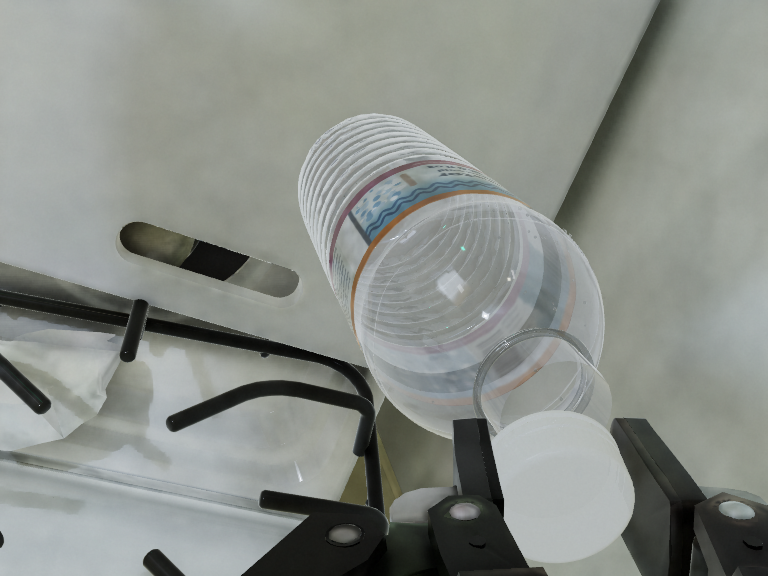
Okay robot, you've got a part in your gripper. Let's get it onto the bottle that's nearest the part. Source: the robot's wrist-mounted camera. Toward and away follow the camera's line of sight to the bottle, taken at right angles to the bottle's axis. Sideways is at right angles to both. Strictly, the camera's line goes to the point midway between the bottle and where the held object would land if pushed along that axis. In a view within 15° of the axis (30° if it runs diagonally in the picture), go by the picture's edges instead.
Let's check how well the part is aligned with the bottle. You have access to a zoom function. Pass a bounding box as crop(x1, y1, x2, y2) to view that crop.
crop(320, 246, 650, 576)
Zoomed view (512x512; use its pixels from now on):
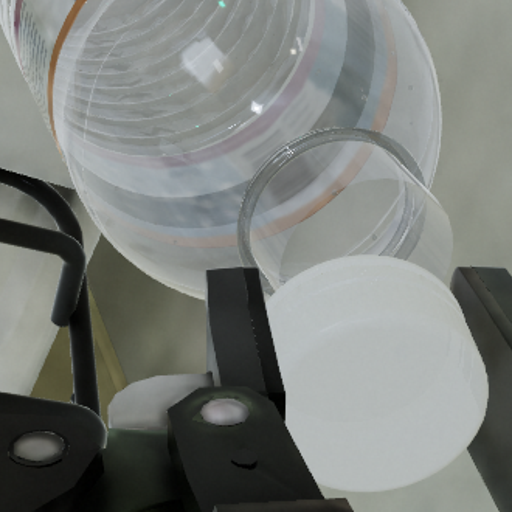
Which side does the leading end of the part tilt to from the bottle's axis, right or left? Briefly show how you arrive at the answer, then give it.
Leading end at (356,347)
10 mm back along its center line: (373,397)
If it were straight, that would be at (389,393)
The difference has a component of 14.8 px left
At about 8.07 px/mm, that's 14.8 / 8.07 = 1.8 mm
Its back end leans asin(1.8 / 10) = 10° that way, so its leading end points right
=> Right
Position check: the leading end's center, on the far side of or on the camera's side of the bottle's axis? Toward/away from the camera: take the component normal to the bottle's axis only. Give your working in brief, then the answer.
Leading end at (356,347), bottle at (336,221)
Gap along the axis ≈ 15.5 mm
Pushed straight on, it lands at (311,285)
Its miss has a component of 35.9 px away from the camera
Scale that way ≈ 5.71 px/mm
Offset = 35.9 / 5.71 = 6.3 mm
=> Far side
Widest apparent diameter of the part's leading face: 220 px
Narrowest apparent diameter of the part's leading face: 175 px
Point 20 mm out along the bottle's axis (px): (399,298)
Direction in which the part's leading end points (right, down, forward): [-0.02, -0.41, 0.91]
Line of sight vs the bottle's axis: 37°
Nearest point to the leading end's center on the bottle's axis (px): (383,279)
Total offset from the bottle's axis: 10.3 mm
